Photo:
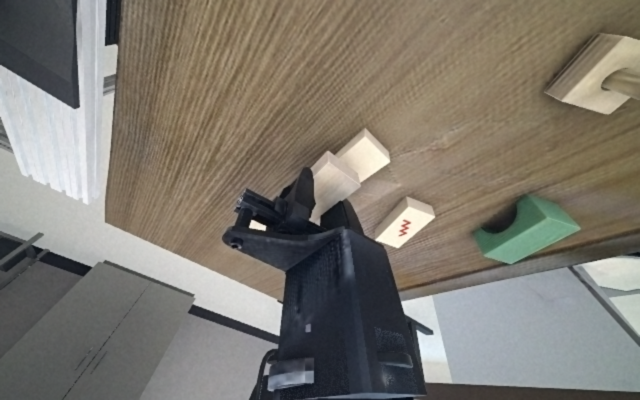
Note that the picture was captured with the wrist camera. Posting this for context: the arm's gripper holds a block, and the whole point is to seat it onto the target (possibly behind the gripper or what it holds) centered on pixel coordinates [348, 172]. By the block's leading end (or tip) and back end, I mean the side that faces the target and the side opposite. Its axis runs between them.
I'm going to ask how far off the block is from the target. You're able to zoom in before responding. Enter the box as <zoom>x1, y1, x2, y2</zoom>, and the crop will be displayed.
<zoom>220, 90, 420, 290</zoom>
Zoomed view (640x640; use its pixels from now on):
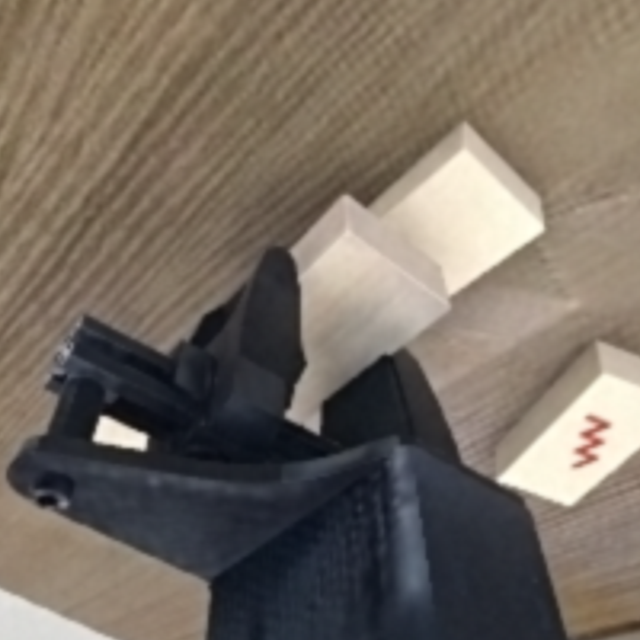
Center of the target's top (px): (412, 263)
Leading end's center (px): (308, 311)
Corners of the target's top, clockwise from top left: (295, 292), (464, 146), (549, 230), (373, 352)
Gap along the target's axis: 21 mm
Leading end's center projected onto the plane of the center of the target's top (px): (321, 259)
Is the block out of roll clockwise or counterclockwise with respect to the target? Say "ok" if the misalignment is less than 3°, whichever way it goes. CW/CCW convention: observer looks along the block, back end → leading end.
ok
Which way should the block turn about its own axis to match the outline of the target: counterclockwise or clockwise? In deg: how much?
0°
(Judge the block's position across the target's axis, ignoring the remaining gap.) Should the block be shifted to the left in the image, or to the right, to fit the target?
It should be shifted to the right.
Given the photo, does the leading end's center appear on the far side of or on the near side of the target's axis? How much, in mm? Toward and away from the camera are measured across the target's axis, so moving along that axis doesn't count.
3 mm to the far side
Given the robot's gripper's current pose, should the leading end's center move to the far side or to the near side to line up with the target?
Near side
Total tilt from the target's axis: 9°
